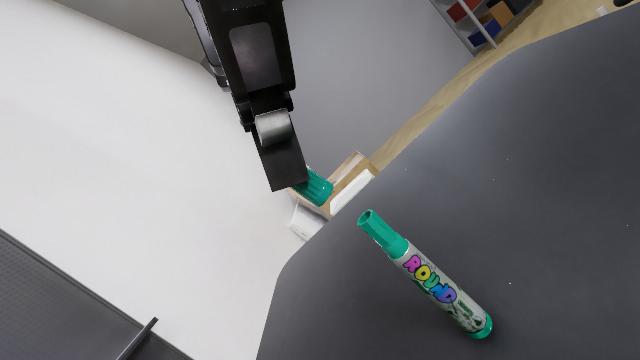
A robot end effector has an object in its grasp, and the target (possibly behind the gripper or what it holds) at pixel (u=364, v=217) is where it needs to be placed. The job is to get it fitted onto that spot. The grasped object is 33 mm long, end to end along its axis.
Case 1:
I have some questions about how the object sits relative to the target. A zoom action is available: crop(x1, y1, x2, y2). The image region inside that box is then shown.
crop(300, 150, 420, 270)
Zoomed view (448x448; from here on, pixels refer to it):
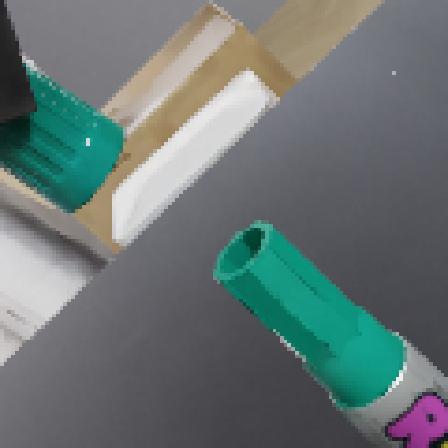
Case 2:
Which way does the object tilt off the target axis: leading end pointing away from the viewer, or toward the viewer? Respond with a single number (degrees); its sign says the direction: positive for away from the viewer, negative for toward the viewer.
3
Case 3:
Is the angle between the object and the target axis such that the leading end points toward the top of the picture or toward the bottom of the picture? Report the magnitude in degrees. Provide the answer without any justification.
8 degrees up
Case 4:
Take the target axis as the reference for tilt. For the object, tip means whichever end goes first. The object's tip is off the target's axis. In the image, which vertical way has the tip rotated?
Up
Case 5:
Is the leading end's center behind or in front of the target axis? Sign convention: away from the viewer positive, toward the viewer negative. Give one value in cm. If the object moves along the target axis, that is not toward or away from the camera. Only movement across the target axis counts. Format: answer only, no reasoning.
0.6
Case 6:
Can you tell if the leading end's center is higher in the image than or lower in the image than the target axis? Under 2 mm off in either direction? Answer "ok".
lower
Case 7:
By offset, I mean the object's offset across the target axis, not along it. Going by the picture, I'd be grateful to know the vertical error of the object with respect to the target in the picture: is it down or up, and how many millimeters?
Down, 7 mm
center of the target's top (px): [241, 251]
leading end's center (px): [94, 169]
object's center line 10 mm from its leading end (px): [46, 136]
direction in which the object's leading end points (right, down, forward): [0.80, 0.56, 0.22]
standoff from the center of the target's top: 2.6 cm
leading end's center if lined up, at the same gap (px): [129, 145]
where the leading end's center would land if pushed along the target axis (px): [203, 271]
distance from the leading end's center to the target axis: 0.9 cm
